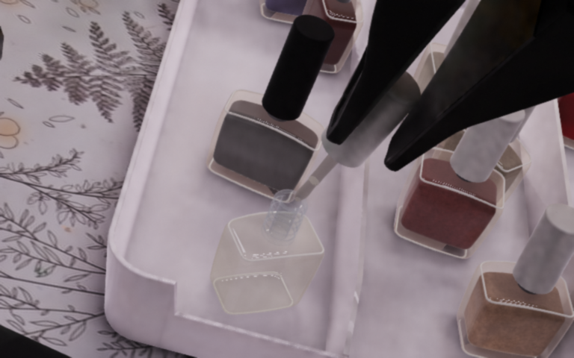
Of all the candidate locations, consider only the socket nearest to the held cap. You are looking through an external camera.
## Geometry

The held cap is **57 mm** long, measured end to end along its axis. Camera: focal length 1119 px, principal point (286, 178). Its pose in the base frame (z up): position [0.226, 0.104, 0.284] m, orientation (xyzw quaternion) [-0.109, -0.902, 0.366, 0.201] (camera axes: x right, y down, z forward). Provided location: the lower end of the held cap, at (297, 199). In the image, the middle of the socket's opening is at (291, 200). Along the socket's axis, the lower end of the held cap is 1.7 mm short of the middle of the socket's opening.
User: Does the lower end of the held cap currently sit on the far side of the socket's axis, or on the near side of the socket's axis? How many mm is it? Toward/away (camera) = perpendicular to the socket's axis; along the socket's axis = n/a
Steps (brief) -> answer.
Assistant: Bottom at (297, 199), socket at (291, 200)
Gap along the axis ≈ 1.7 mm
Pushed straight in, it lands at (296, 202)
Its miss has a component of 0.3 px to the near side
Scale that way ≈ 2.1 px/mm
Offset = 0.3 / 2.1 = 0.1 mm
Final answer: Near side, 0.1 mm

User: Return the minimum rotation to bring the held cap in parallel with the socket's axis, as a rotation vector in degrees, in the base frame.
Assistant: [8, 11, 0]

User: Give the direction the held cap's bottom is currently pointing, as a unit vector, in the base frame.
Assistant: [0.19, -0.15, -0.97]

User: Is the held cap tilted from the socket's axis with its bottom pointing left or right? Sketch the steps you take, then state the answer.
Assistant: Bottom at (297, 199)
50 mm back along its center line: (385, 98)
If it were straight, that would be at (348, 78)
The difference has a component of 41.9 px right
At about 3.49 px/mm, that's 41.9 / 3.49 = 12.0 mm
Its back end leans asin(12.0 / 50) = 14° that way, so its bottom points left
Final answer: Left

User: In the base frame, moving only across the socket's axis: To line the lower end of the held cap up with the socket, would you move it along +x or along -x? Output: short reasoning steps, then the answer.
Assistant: Move right ≈ -1.6 mm, along [-0.80, 0.60, 0.00]
Move to the far side ≈ 0.2 mm, along [-0.60, -0.80, 0.00]
x: -1.6 × -0.8 + 0.2 × -0.6 = 1.2 mm
Final answer: +x

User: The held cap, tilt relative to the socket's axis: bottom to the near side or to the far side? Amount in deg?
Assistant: 0 deg

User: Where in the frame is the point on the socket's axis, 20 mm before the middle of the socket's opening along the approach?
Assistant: (310, 155)

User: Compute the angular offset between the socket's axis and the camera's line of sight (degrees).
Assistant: 48 deg
